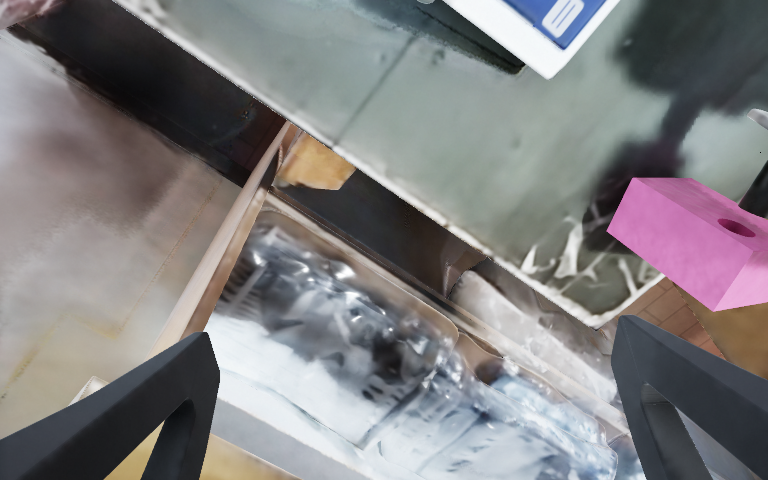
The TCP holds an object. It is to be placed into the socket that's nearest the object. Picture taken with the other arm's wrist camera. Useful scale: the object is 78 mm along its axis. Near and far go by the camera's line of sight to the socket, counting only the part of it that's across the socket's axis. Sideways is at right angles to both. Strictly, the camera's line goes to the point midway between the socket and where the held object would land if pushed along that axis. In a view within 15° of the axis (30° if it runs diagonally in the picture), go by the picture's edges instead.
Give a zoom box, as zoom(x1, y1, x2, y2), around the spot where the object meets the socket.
zoom(668, 170, 768, 270)
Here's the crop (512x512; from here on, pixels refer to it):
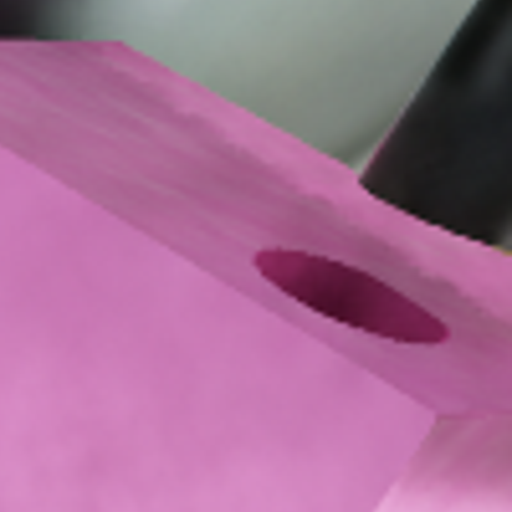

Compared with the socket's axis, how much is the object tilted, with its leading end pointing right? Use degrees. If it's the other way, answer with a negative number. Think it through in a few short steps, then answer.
Leading end at (442, 216)
10 mm back along its center line: (503, 127)
If it were straight, that would be at (499, 128)
The difference has a component of 3.0 px right
At about 11.95 px/mm, that's 3.0 / 11.95 = 0.3 mm
Its rear end leans asin(0.3 / 10) = 2° that way, so its leading end points left
So: -2

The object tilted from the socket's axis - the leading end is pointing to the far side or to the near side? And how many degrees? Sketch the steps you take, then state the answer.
If it were straight, the object would be seen about 75° from end-on
It's seen about 79° from end-on
Its rear end leans 79 - 75 = 4° to the far side, so its leading end points to the near side
So: near side, 4°

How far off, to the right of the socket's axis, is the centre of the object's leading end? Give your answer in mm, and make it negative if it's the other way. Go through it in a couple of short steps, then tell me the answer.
Leading end at (442, 216), socket at (350, 295)
Gap along the axis ≈ 10.8 mm
Pushed straight in, it lands at (383, 307)
Its miss has a component of 34.5 px right
Scale that way ≈ 11.38 px/mm
Offset = 34.5 / 11.38 = 3.0 mm
So: 3.0

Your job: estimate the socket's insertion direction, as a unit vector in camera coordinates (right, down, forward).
[-0.20, 0.84, 0.51]

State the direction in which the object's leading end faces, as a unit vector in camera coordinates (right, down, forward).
[-0.27, 0.84, 0.46]
